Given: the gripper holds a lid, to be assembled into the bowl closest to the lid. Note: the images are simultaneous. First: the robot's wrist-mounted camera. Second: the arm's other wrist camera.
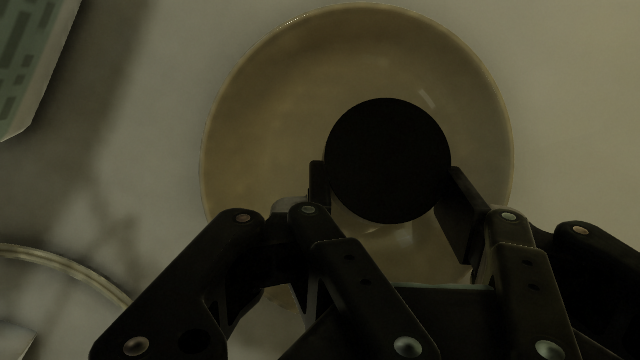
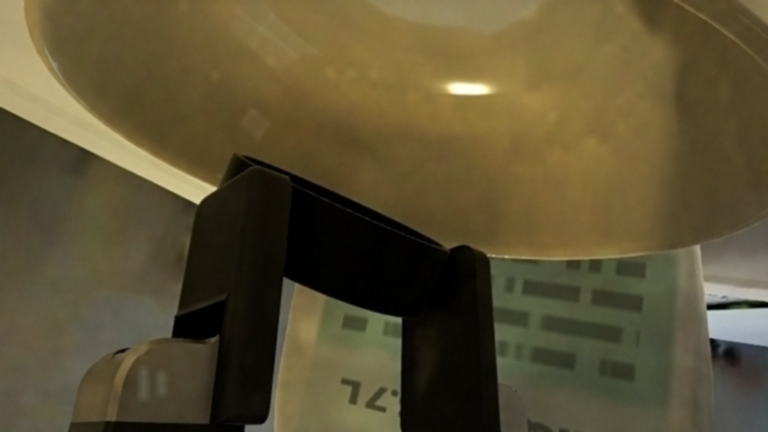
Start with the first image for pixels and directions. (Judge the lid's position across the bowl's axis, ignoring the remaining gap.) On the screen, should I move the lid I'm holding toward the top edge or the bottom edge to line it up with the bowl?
bottom
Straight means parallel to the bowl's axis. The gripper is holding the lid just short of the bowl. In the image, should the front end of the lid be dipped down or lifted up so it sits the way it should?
up
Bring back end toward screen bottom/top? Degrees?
Toward screen bottom, 21°
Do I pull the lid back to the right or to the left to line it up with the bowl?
left
